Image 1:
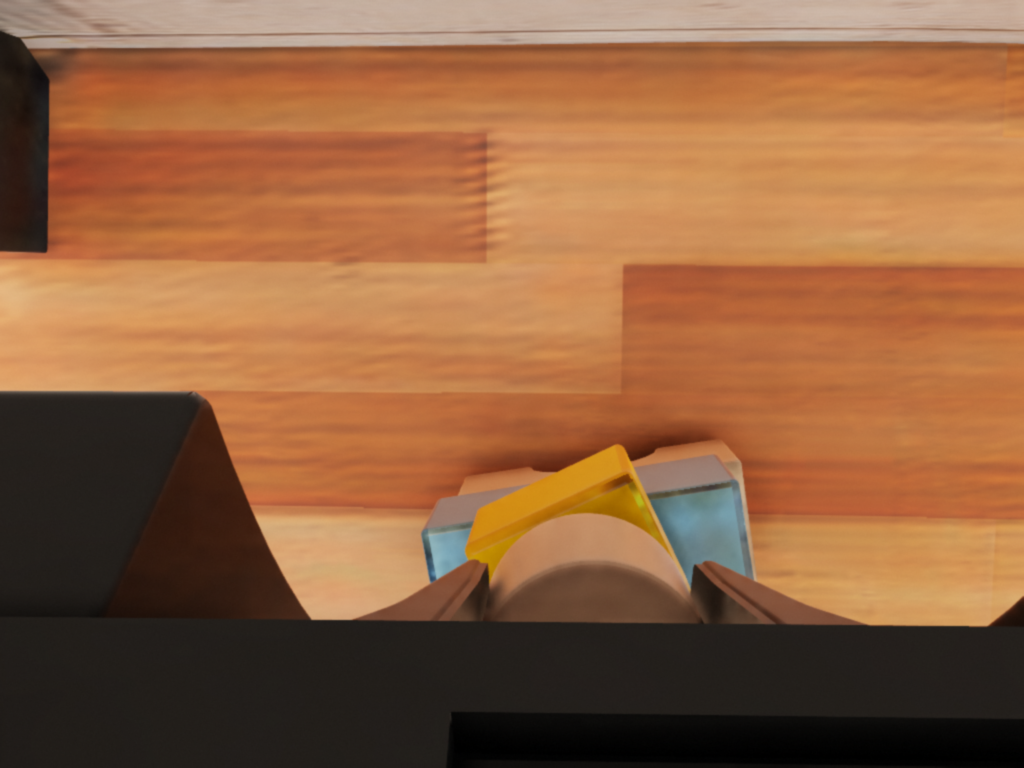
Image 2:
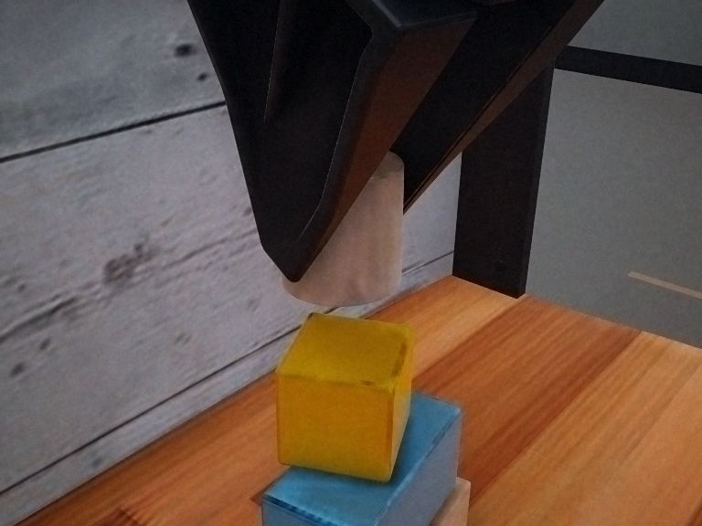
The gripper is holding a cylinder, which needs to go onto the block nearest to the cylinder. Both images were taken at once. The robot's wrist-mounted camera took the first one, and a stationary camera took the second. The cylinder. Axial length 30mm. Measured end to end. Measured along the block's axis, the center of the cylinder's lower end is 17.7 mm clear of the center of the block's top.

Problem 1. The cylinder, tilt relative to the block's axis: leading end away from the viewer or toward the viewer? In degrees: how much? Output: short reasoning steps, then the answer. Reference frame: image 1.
Leading end at (586, 611)
10 mm back along its center line: (588, 632)
If it were straight, that would be at (588, 634)
The difference has a component of 2.7 px toward the viewer
At about 7.17 px/mm, that's 2.7 / 7.17 = 0.4 mm
Its tail end leans asin(0.4 / 10) = 2° that way, so its leading end points away from the viewer
Answer: 2° away
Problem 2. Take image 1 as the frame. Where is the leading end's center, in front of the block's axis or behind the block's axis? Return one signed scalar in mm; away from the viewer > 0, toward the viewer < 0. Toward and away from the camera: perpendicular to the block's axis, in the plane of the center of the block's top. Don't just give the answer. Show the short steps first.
Image 1: leading end at (586, 611), block at (584, 591)
Image 2: leading end at (341, 280), block at (347, 345)
Let g be the gap along the axis, d the offset away from image 1's camera, and s the offset to the right in image 1
s ≈ 0.0 mm
In image 1 it looks 2.9 mm out along the axis: 0.29 g + 0.96 d = 2.9
In image 2 it looks 15.7 mm out along the axis: 0.85 g - 0.31 d + 0.44 s = 15.7
Solving: g = 17.6 mm, d = -2.3 mm
Answer: -2.3
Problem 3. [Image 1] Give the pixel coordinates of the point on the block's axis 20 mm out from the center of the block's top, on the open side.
(587, 632)
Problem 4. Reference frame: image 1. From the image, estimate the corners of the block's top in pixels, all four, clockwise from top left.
(460, 549), (630, 470), (709, 633), (540, 709)
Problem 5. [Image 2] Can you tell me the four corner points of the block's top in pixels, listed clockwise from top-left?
(308, 309), (415, 324), (393, 388), (273, 369)
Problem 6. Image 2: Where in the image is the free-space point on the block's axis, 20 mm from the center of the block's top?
(349, 274)
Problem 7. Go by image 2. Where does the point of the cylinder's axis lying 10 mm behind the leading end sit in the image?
(340, 242)
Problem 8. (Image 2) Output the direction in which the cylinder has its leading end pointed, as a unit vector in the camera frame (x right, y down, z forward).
[0.01, 0.91, 0.42]
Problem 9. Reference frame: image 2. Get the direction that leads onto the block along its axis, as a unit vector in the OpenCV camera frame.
[-0.02, 0.90, 0.44]
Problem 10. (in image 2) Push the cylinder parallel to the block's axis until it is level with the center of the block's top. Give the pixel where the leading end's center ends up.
(340, 342)
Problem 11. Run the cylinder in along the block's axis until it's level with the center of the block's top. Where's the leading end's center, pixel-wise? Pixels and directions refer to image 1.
(584, 577)
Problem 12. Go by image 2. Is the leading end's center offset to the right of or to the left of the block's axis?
Left
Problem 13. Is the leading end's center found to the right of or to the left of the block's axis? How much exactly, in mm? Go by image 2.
1.9 mm left
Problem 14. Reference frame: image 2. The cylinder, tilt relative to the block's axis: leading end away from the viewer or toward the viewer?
Toward
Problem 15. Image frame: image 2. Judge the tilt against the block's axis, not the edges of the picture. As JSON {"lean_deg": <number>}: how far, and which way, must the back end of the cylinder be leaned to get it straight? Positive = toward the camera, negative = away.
{"lean_deg": 2}
